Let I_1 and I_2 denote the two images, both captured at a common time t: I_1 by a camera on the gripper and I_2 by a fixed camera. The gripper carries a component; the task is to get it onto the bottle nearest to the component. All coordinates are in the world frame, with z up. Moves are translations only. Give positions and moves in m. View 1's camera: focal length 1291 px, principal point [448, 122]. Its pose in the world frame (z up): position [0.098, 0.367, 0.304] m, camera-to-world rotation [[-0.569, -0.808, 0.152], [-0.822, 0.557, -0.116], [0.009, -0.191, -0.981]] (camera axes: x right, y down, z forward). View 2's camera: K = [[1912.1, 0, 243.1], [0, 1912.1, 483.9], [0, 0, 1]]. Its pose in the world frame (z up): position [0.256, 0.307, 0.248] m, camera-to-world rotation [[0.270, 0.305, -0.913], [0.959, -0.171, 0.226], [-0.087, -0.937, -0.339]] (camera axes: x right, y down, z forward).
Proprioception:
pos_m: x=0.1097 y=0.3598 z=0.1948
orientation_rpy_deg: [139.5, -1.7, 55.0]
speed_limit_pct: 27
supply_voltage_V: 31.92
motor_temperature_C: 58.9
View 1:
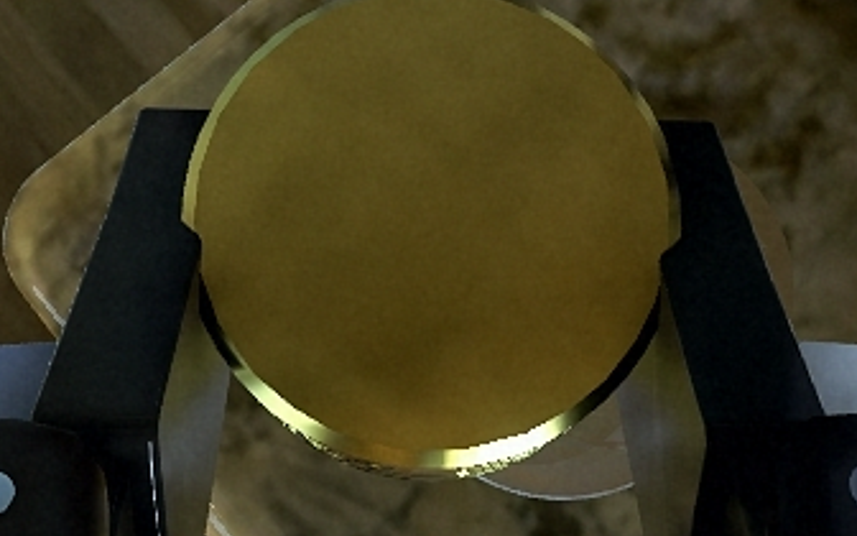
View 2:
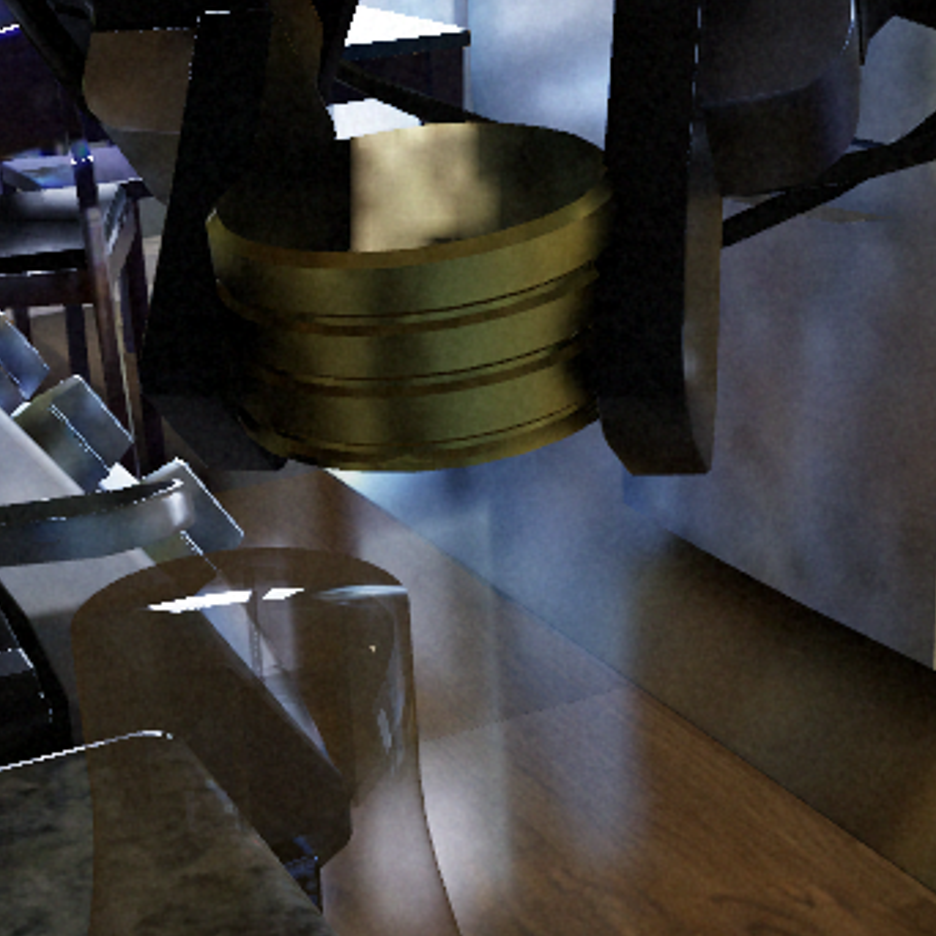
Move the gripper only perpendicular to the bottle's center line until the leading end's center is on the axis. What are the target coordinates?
x=0.0982 y=0.3434 z=0.1948
